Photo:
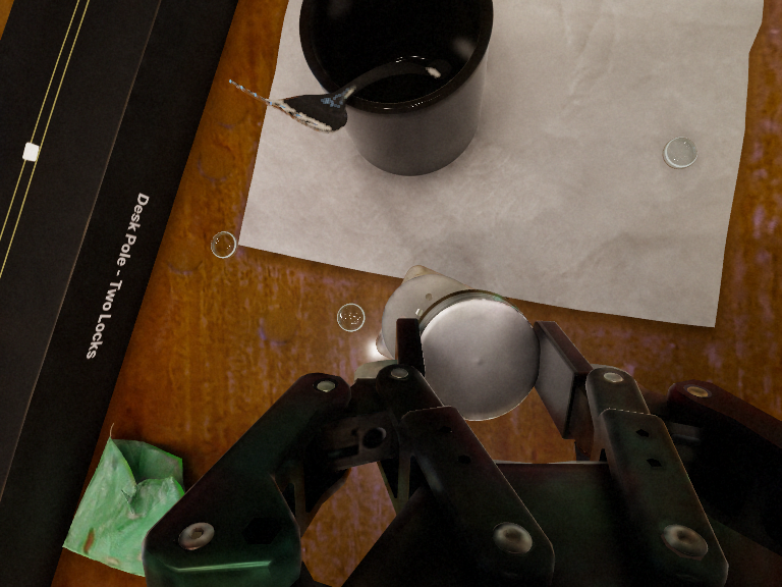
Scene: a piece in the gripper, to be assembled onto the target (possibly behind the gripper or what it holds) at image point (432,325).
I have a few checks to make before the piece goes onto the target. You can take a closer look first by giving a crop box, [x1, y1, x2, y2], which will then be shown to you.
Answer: [310, 240, 590, 520]
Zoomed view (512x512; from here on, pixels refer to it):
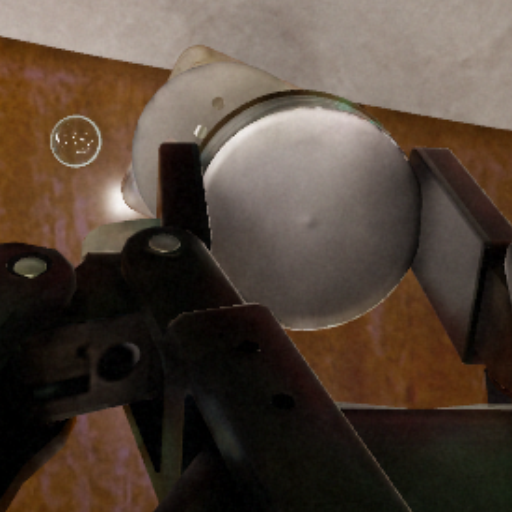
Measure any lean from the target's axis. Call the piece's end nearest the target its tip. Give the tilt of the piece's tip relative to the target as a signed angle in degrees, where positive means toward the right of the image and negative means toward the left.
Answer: -8.1°
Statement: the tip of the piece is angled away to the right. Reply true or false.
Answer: false
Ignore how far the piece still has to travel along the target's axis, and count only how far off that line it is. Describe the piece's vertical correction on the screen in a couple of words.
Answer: Move it up
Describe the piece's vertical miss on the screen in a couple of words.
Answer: Too far down
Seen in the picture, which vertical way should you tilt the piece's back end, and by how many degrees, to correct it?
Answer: Up, 13.3°
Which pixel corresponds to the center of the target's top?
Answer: (224, 155)
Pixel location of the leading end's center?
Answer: (295, 201)
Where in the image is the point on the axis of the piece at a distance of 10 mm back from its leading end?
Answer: (305, 217)
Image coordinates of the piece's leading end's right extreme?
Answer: (409, 197)
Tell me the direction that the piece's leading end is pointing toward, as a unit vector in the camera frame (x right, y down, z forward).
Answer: [-0.02, -0.17, 0.99]
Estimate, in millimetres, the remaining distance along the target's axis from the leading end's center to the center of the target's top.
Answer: Can't tell exactly when looking along the axis: roughly 5 to 26 mm. A look from the side would help.
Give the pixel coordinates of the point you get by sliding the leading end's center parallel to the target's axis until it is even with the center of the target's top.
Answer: (292, 197)
